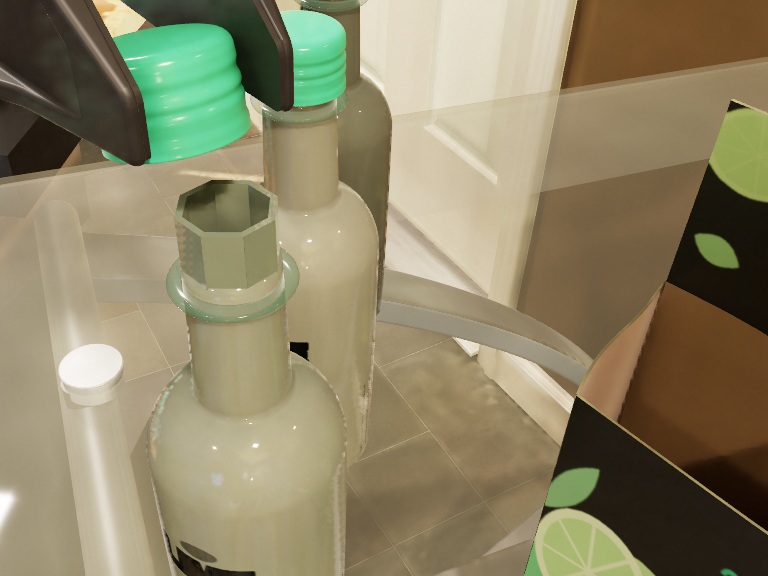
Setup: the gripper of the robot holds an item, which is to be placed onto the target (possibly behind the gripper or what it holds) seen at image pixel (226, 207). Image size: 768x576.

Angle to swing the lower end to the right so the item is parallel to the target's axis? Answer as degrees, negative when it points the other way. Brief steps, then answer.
Lower end at [178, 137]
10 mm back along its center line: [163, 79]
If it were straight, that would be at [171, 83]
The difference has a component of 7.6 px to the left
At about 6.22 px/mm, that's 7.6 / 6.22 = 1.2 mm
Its rear end leans asin(1.2 / 10) = 7° that way, so its lower end points to the right
So: -7
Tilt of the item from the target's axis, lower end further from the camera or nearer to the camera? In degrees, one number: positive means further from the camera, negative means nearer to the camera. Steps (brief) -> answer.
If it were straight, the item would be seen about 60° from end-on
It's seen about 73° from end-on
Its rear end leans 73 - 60 = 13° further from the camera, so its lower end points nearer to the camera
So: -13
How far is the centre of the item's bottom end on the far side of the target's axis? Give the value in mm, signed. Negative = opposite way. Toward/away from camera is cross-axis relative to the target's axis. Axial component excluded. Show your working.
Lower end at [178, 137], target at [226, 207]
Gap along the axis ≈ 18.4 mm
Pushed straight on, it lands at [189, 224]
Its miss has a component of 13.4 px nearer to the camera
Scale that way ≈ 3.06 px/mm
Offset = 13.4 / 3.06 = 4.4 mm
So: -4.4
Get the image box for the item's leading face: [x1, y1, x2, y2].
[102, 112, 252, 165]
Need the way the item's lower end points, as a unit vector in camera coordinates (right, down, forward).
[0.12, 0.86, 0.49]
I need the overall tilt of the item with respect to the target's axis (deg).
14°
